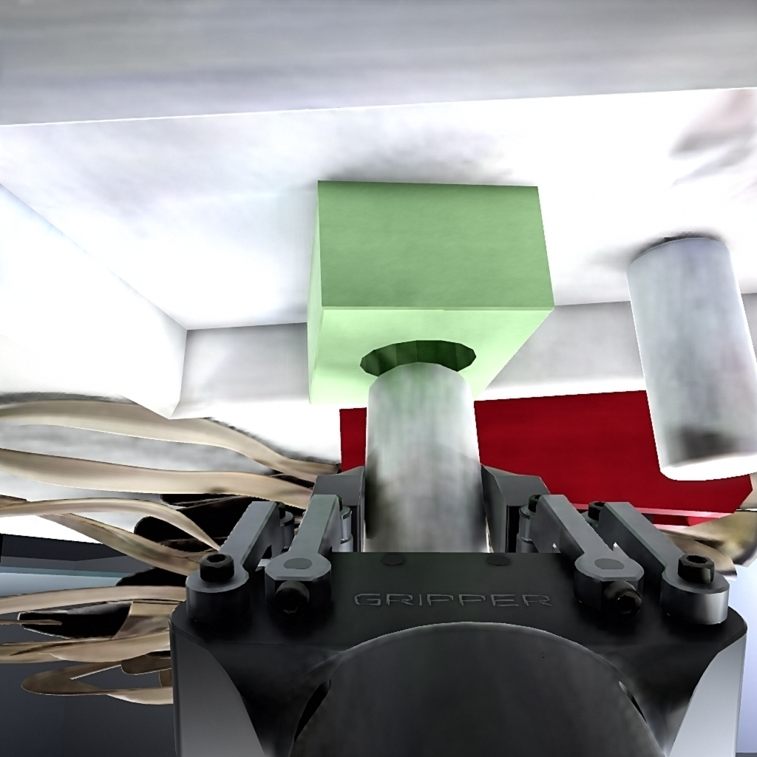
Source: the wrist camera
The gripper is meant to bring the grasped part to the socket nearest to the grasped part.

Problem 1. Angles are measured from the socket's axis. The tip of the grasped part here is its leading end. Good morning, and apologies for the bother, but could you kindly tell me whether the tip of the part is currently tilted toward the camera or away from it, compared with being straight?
Away

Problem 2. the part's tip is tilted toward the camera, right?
no

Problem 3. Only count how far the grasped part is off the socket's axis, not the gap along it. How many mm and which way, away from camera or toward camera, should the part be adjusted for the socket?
13.0 mm toward the camera.
